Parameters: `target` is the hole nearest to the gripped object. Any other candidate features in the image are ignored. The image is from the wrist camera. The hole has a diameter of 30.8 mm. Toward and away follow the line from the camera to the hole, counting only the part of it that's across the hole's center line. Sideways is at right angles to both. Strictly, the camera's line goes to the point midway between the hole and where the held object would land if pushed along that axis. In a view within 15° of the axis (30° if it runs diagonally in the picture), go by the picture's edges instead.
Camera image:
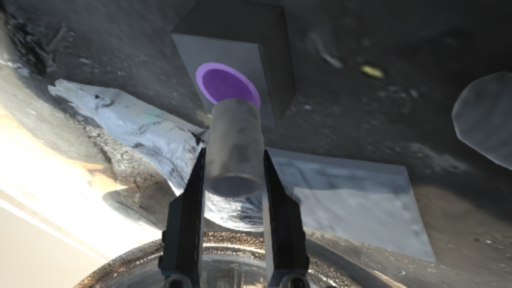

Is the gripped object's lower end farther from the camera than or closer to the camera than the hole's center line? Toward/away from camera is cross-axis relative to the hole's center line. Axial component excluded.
Closer

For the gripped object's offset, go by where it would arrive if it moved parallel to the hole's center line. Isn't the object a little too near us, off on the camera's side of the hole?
Yes

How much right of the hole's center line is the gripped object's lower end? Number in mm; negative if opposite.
9.5

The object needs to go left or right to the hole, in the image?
Left
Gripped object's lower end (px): (235, 113)
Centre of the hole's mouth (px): (227, 91)
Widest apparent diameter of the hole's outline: 59 px
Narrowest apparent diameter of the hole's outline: 32 px
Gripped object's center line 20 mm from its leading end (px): (235, 147)
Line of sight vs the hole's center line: 56 deg
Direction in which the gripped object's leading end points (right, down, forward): [-0.01, -0.85, 0.52]
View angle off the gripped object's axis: 54 deg

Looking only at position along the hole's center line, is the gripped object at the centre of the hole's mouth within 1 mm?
No
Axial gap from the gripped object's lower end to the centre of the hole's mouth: 13.0 mm
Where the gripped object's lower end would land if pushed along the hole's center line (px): (247, 94)
